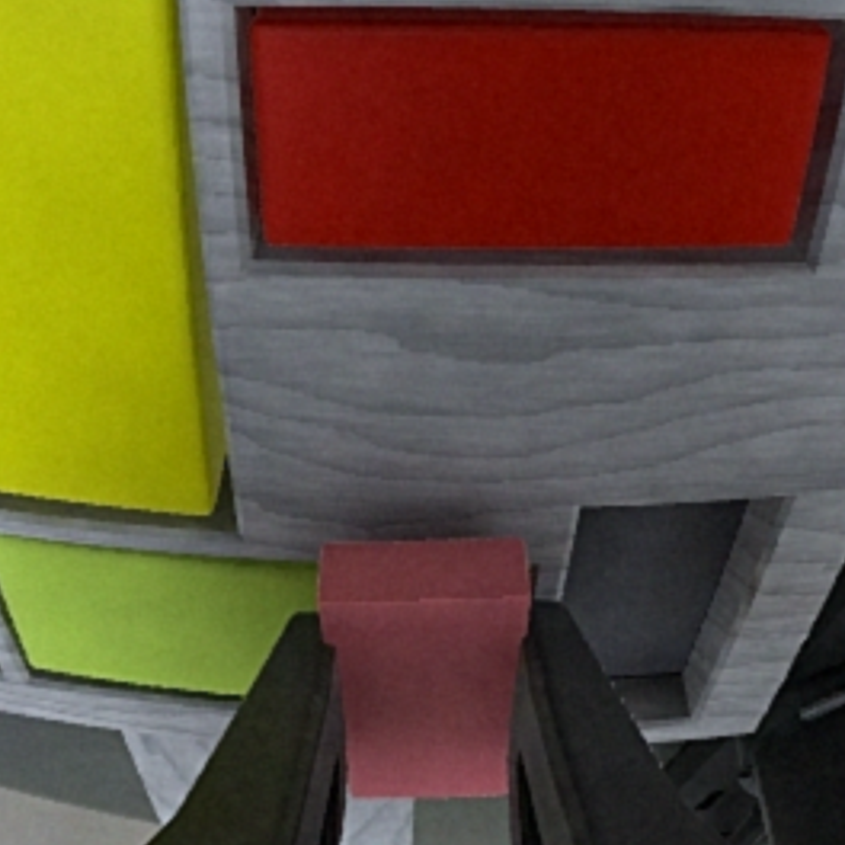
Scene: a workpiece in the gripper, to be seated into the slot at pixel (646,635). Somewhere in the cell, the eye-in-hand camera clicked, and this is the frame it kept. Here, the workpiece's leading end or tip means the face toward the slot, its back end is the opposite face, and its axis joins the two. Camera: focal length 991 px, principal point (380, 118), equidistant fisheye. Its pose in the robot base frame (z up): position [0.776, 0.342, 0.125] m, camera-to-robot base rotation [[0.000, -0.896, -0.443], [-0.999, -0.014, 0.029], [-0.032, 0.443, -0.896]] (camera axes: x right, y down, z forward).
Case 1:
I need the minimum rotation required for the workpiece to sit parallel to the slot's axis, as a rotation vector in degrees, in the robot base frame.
[-1, 0, 0]
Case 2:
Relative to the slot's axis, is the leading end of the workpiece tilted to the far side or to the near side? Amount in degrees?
0°
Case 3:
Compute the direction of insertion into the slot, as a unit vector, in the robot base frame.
[0.00, 0.00, -1.00]
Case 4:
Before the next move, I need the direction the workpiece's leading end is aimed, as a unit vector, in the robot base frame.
[-0.01, 0.01, -1.00]
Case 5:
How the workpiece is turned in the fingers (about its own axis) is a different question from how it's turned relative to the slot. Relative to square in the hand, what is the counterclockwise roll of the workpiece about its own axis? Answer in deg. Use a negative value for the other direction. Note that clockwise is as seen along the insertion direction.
1
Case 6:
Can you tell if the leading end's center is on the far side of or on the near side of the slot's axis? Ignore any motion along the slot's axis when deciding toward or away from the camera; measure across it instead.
Near side
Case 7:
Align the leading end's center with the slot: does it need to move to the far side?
Yes
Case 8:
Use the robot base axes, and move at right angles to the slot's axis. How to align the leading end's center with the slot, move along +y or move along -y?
-y
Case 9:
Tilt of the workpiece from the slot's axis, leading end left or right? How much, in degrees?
Left, 1°
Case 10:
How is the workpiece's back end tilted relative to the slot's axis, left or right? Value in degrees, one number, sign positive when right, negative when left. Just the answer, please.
1
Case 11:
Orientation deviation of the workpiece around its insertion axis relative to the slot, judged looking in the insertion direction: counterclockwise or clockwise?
counterclockwise
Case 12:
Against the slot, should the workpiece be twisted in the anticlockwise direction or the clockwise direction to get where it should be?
clockwise
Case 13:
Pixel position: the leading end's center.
(426, 659)
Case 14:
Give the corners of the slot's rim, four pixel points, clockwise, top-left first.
(577, 509), (792, 497), (694, 723), (528, 734)
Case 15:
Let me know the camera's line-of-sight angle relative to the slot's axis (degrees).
58°
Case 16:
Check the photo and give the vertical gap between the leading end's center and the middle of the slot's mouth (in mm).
3.2 mm
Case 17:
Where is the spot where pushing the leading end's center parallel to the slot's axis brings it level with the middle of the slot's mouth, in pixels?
(426, 635)
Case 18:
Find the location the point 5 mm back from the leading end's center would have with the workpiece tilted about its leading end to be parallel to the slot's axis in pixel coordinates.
(426, 697)
